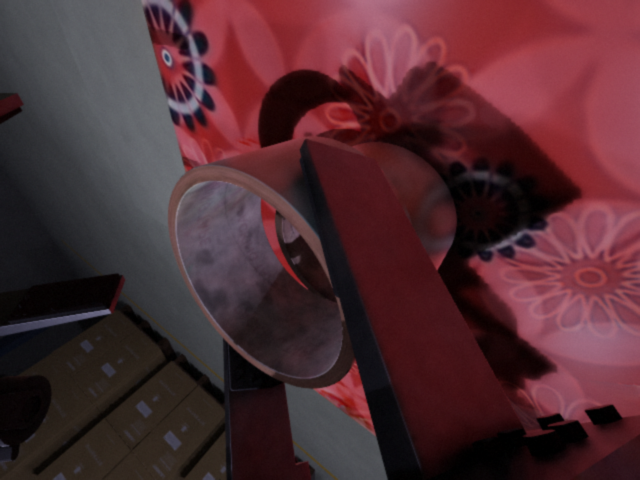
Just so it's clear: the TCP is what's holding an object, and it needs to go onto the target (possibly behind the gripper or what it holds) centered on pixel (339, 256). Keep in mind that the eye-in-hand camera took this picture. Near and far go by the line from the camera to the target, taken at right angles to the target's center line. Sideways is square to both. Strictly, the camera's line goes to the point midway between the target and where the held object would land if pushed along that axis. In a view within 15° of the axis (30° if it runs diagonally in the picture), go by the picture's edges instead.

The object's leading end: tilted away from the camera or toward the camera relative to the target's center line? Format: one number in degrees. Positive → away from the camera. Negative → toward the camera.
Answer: 6
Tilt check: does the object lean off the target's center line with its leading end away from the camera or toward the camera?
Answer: Away
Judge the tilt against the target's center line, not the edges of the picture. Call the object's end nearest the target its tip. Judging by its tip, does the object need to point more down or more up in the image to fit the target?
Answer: up
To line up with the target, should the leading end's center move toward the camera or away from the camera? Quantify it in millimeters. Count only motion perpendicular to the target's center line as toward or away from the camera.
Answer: Away, 12.9 mm
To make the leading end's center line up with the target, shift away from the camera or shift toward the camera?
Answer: Away
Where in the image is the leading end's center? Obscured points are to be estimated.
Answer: (322, 233)
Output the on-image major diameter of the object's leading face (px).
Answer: 191 px
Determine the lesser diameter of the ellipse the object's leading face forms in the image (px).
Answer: 142 px
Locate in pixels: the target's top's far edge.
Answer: (304, 286)
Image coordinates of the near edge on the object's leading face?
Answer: (383, 171)
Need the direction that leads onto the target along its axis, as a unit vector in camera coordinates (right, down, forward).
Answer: [0.57, -0.51, 0.64]
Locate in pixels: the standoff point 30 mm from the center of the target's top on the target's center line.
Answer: (303, 293)
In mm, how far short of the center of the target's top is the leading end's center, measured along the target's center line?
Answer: 9.1 mm
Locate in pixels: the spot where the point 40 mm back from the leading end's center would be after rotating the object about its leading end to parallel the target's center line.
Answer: (261, 287)
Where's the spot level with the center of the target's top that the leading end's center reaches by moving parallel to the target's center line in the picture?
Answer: (333, 224)
